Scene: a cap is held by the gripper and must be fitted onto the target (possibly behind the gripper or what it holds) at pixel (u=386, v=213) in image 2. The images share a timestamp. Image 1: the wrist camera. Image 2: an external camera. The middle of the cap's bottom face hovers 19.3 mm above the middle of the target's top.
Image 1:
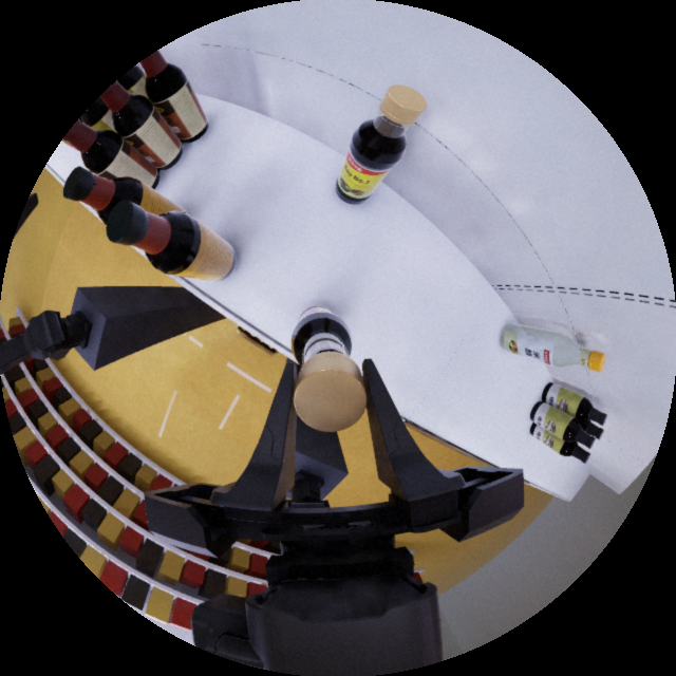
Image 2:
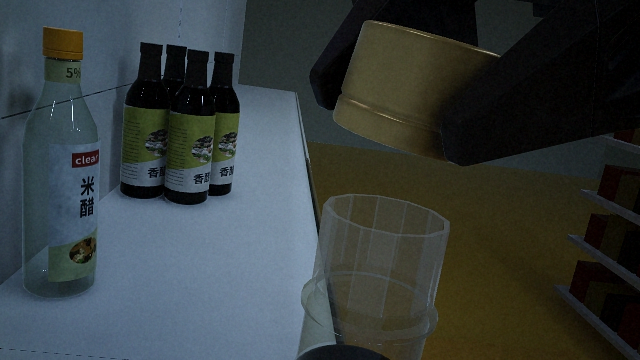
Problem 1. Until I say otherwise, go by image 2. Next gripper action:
Tilt the cap's tail end 7° left, pivoting on its leading end. Move the cap 1.3 mm left and 0.9 mm to the far side. Then guide it straight on.
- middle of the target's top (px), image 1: [329, 370]
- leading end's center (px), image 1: [330, 381]
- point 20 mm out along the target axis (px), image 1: [333, 381]
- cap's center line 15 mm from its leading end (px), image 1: [331, 394]
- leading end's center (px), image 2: [406, 140]
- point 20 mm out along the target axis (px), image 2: [401, 135]
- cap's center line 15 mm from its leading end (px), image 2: [425, 79]
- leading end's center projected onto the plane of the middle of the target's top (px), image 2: [391, 215]
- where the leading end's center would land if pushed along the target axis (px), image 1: [326, 371]
